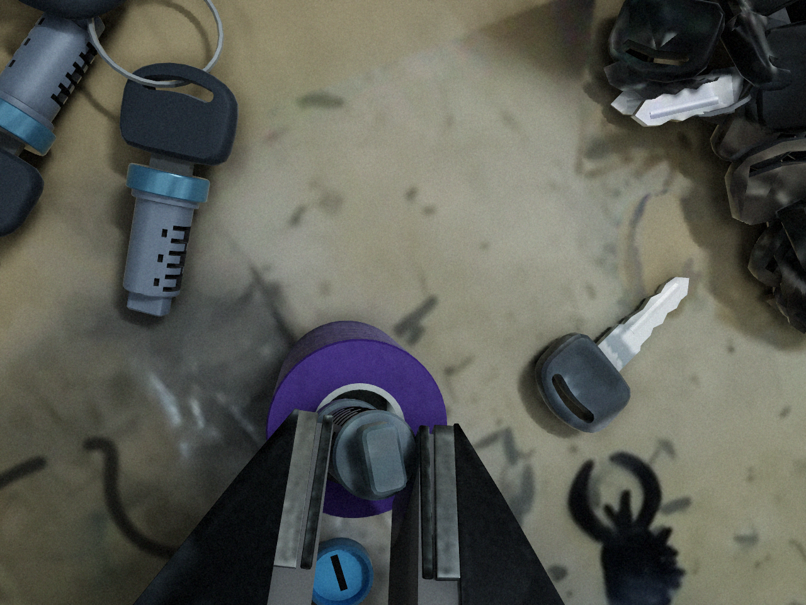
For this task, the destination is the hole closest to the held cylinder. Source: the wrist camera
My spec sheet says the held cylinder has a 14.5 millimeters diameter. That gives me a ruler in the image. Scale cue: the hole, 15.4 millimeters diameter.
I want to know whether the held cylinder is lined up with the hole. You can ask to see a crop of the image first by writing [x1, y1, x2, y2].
[190, 310, 440, 560]
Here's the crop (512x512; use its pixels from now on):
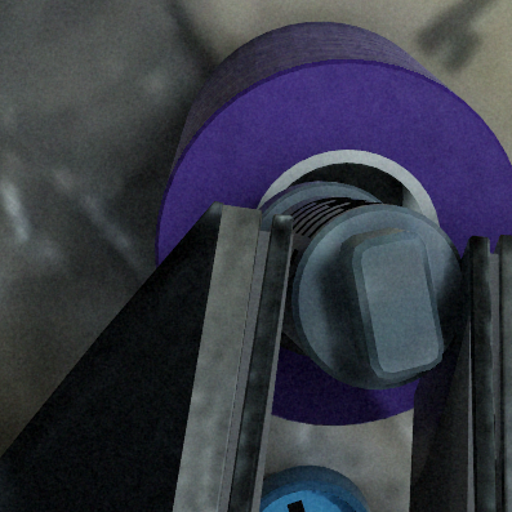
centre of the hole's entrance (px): [345, 245]
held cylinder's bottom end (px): [317, 264]
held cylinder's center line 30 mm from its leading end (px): [396, 303]
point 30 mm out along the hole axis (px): [380, 362]
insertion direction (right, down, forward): [-0.15, -0.05, 0.99]
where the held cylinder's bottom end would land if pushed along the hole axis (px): [315, 252]

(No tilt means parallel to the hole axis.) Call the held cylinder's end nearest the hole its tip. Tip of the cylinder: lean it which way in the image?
Right

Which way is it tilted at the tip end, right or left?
left

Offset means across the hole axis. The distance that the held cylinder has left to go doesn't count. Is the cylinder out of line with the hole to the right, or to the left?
left

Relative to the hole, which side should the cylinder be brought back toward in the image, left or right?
Right

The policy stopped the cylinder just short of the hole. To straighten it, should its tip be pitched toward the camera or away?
Its tip should be pitched toward the camera.

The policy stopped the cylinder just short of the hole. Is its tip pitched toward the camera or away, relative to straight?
Its tip is pitched away from the camera.
